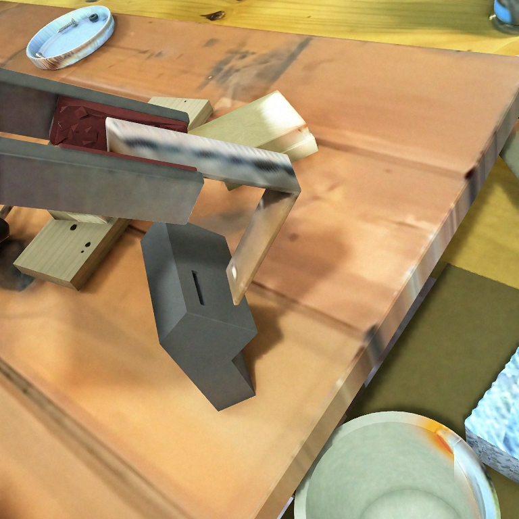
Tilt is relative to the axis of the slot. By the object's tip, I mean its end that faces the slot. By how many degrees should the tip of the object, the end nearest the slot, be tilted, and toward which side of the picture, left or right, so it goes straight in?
9° to the left

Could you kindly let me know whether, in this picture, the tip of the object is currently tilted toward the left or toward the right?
The tip is tilted toward the right.

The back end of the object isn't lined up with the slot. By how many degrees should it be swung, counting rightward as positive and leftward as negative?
+9°

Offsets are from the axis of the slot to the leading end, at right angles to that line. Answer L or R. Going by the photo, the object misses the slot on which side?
R

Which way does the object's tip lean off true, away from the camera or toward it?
Away

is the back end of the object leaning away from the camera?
no

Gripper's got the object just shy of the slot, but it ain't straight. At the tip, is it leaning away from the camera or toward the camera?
Away
